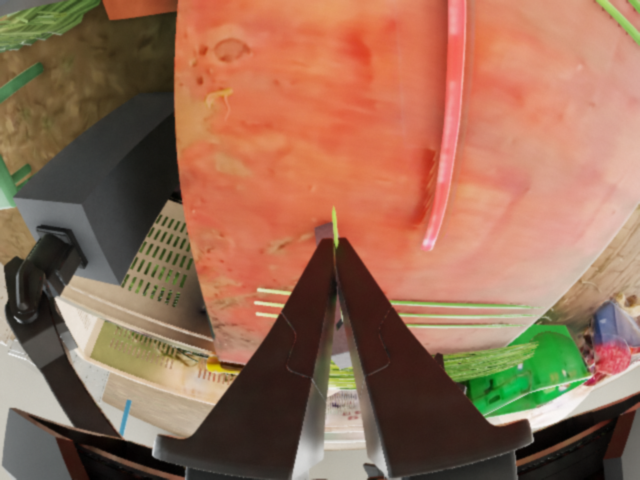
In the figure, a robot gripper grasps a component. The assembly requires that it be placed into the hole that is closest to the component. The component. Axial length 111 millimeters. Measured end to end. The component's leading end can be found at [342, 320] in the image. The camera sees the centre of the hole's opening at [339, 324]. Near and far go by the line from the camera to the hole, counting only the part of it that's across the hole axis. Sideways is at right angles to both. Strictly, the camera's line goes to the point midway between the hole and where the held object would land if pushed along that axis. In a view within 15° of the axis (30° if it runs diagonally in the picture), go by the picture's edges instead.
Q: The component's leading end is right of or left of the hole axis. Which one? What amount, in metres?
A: 0.0028 m right
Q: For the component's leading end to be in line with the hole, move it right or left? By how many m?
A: 0.0028 m left
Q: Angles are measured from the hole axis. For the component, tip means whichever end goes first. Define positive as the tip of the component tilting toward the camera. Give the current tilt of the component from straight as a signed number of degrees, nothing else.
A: -20
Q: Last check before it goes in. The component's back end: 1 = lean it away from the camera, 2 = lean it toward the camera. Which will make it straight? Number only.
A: 1
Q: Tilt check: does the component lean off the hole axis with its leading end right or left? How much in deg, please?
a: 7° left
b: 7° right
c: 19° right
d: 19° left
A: a
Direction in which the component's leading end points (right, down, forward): [0.09, 0.51, 0.85]
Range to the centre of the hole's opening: 18.3 cm
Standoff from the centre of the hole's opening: 0.0027 m
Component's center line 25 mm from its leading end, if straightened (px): [329, 299]
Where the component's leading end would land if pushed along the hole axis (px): [343, 322]
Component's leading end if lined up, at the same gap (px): [338, 322]
